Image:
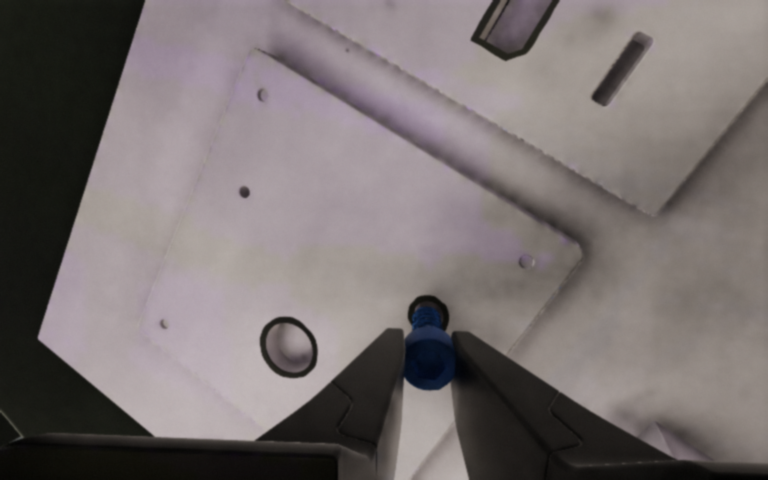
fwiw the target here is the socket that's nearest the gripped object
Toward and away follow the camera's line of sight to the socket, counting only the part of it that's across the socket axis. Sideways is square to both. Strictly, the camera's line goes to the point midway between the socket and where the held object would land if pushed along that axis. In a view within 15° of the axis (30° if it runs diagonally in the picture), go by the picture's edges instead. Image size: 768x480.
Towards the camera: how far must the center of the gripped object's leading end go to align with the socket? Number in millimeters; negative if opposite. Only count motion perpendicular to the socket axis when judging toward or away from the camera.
0.2
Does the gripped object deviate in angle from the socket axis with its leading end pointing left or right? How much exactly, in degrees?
12° left
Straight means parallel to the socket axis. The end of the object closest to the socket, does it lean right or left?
It leans left.
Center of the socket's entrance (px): (428, 316)
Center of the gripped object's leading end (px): (426, 319)
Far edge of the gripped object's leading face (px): (419, 331)
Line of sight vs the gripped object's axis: 22°
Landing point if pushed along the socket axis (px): (427, 316)
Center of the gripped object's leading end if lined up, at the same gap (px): (426, 318)
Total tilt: 13°
